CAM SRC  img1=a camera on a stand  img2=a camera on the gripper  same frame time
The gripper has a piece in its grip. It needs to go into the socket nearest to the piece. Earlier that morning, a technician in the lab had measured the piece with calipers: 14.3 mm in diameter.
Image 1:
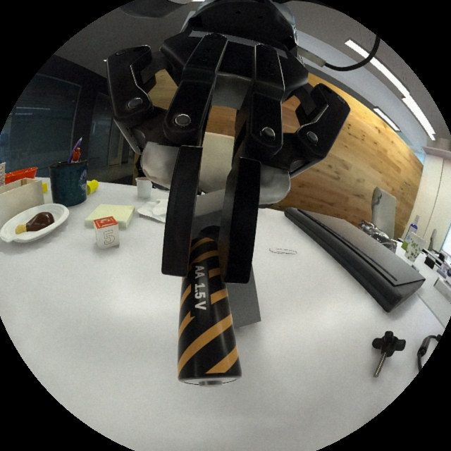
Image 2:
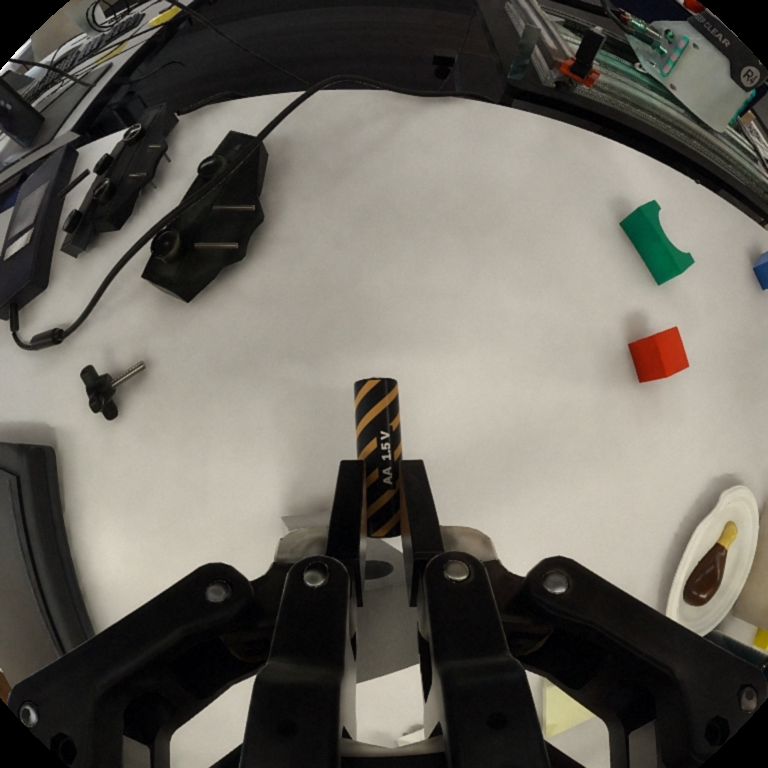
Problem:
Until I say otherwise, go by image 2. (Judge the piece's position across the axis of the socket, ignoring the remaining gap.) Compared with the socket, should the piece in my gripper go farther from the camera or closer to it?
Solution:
It should go farther from the camera.
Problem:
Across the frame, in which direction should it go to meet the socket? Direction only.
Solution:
left
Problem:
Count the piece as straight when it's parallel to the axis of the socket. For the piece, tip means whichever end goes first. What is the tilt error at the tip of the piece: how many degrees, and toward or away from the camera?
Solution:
4° toward the camera
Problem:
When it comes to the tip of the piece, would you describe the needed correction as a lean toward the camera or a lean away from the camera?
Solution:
Away
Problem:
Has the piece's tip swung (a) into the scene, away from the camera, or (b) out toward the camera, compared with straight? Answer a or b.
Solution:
b
